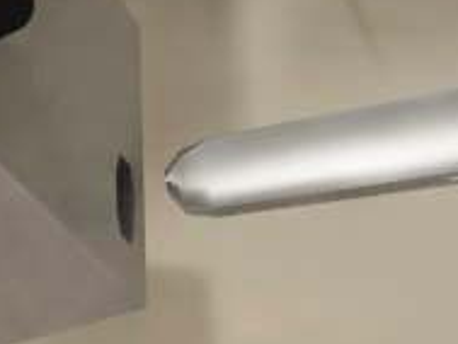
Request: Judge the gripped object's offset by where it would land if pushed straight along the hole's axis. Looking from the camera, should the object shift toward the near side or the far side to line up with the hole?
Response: Near side
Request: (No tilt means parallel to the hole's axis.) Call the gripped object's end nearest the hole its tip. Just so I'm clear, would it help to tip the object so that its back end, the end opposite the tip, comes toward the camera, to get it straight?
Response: Yes
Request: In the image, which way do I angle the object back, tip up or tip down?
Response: Tip down
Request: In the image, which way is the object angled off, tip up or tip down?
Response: Tip up
